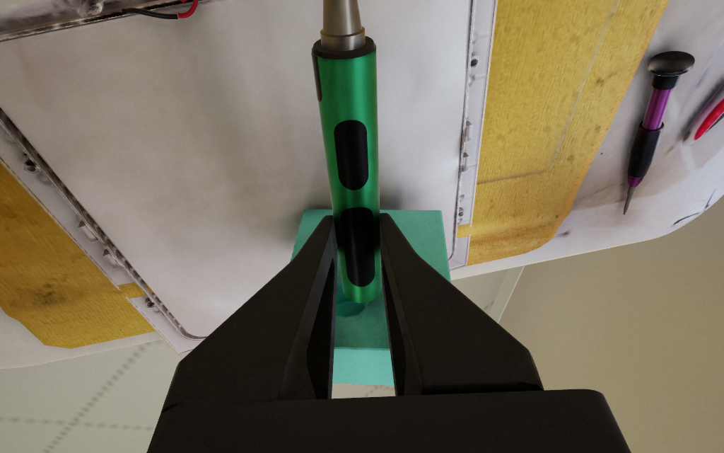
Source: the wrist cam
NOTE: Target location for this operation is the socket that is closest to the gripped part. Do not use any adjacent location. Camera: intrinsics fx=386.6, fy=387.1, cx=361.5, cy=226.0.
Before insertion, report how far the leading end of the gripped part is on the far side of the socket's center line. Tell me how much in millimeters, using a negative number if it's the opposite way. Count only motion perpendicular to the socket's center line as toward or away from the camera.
-2.6
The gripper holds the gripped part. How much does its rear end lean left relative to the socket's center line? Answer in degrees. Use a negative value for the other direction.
0
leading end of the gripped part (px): (362, 288)
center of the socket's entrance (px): (346, 297)
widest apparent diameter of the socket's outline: 44 px
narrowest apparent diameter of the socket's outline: 36 px
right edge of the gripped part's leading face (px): (381, 286)
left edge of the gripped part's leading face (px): (342, 290)
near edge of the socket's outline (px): (347, 316)
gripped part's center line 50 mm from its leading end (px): (354, 192)
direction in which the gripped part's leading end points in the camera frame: [0.05, 0.73, 0.68]
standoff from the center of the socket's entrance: 8.9 mm
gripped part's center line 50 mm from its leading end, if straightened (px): (355, 193)
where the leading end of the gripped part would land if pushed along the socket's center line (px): (363, 301)
